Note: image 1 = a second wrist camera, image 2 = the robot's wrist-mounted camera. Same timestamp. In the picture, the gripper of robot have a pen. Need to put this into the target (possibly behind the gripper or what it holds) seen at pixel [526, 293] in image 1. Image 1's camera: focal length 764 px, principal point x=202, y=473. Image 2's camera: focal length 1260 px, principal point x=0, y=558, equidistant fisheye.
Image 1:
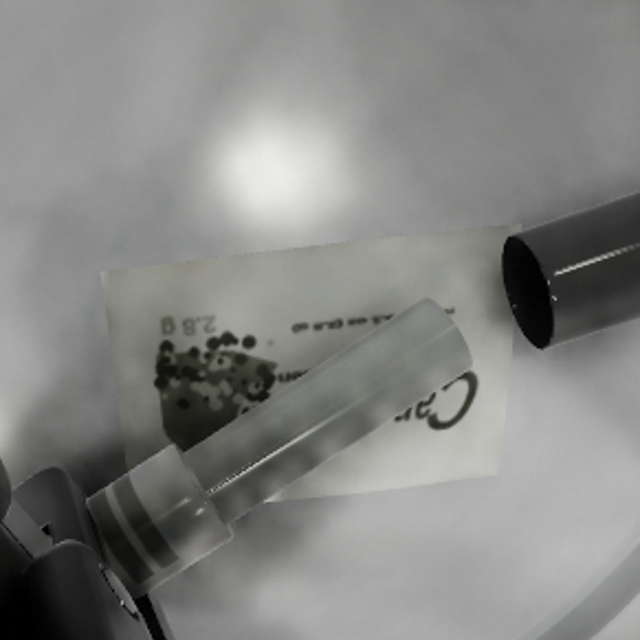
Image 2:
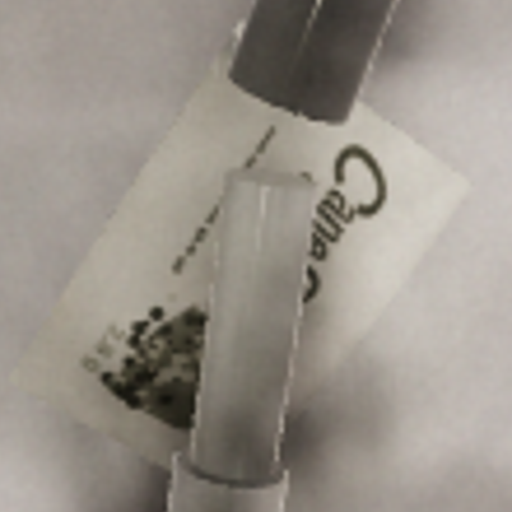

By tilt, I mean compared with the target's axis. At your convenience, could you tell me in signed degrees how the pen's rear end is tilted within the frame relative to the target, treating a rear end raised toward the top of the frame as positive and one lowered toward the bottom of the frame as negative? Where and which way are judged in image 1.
-14°
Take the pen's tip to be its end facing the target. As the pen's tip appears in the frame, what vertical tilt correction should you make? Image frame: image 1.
Tip tilted down
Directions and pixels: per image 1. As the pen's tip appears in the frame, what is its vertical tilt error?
Tip tilted up
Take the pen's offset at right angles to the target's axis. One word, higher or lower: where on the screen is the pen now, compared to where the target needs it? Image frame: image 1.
lower
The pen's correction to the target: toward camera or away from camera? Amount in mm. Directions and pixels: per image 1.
Toward camera, 2 mm.
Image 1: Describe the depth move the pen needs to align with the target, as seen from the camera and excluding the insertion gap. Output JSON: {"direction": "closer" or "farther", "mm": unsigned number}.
{"direction": "closer", "mm": 2}
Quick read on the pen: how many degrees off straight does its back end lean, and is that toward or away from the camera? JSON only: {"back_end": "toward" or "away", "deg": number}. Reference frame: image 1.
{"back_end": "toward", "deg": 4}
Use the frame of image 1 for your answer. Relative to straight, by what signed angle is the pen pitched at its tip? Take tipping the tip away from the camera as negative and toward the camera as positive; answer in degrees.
-4°
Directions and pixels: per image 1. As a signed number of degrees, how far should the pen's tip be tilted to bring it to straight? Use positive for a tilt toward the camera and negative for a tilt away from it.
+4°
